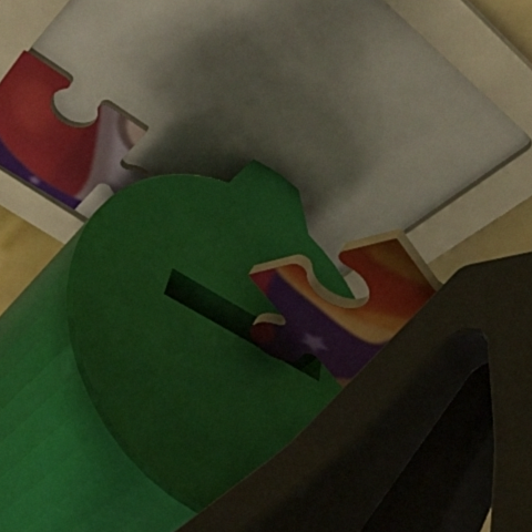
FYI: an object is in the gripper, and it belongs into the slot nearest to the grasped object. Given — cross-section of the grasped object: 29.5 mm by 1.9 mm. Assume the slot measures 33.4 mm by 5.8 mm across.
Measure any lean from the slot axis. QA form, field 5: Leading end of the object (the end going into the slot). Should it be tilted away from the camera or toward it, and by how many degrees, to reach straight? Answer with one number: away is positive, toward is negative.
-7°
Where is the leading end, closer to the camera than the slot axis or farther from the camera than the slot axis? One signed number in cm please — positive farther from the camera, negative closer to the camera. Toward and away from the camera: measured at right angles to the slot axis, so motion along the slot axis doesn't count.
-0.1
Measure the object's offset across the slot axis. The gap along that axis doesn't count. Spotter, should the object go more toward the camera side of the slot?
No
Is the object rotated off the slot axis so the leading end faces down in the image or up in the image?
Up
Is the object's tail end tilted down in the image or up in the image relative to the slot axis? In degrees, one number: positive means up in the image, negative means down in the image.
-19
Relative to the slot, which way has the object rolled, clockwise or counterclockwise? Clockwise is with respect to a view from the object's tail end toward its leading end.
Clockwise
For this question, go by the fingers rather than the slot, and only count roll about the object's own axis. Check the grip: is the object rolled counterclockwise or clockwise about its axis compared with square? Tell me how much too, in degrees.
1° clockwise
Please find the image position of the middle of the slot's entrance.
(247, 326)
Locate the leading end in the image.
(258, 340)
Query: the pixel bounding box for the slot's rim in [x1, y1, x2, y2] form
[163, 267, 321, 381]
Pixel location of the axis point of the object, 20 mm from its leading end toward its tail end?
(346, 326)
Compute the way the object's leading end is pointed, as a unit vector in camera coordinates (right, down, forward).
[-0.76, 0.29, 0.58]
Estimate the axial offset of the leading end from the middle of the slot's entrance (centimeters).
0.1
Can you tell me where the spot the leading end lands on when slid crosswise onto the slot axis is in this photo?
(252, 322)
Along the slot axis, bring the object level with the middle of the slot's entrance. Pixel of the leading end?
(253, 344)
